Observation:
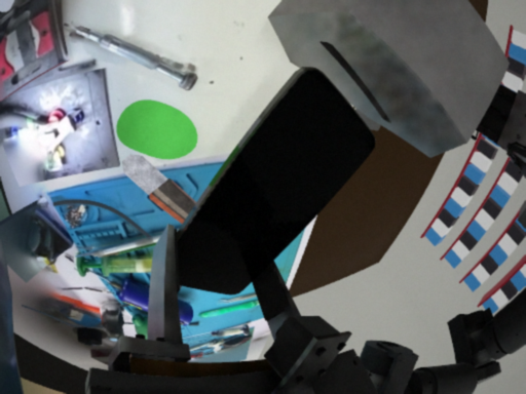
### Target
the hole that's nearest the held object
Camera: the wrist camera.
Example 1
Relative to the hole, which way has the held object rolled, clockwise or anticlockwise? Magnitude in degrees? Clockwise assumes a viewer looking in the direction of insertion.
5° anticlockwise
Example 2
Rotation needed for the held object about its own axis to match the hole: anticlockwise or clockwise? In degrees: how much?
5° clockwise
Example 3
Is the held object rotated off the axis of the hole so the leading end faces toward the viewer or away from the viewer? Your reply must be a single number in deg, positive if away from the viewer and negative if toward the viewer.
4
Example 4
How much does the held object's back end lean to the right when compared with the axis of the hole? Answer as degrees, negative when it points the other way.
-2
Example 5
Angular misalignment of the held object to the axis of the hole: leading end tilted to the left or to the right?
Right
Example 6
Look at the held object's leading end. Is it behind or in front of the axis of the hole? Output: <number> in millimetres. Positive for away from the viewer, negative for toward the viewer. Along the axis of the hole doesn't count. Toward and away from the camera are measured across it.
0.0
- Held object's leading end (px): (350, 105)
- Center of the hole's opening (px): (363, 87)
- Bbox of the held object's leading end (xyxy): [311, 64, 376, 138]
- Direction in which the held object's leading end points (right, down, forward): [0.61, -0.74, -0.29]
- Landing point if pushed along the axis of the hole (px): (363, 87)
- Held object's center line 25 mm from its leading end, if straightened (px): (324, 138)
